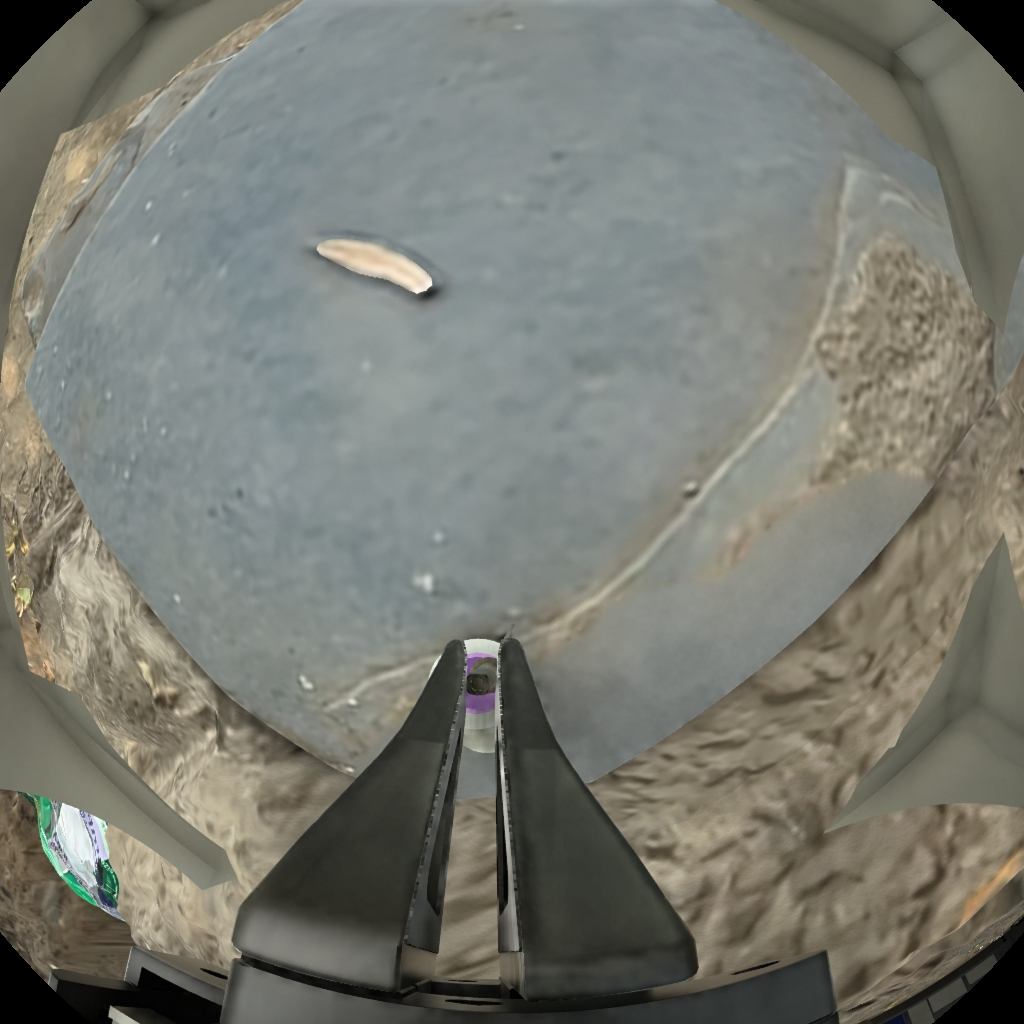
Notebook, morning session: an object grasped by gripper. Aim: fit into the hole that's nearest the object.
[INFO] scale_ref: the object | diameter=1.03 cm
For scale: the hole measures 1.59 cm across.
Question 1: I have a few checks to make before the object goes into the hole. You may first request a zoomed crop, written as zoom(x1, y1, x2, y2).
zoom(400, 580, 580, 760)
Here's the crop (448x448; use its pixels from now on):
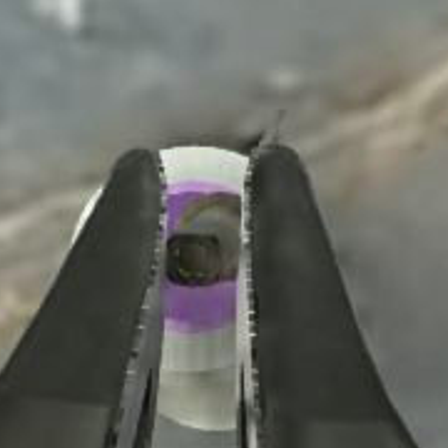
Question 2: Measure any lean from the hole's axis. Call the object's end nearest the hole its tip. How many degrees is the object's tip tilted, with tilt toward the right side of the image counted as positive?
9°
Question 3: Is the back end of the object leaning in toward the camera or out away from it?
toward
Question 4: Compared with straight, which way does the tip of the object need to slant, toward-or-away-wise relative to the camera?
Toward the camera
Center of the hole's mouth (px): [190, 255]
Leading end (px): [221, 235]
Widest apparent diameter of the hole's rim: 141 px
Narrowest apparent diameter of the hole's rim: 129 px
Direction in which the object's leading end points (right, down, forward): [0.07, 0.24, 0.97]
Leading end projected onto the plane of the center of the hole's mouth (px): [223, 242]
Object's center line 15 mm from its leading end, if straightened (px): [209, 184]
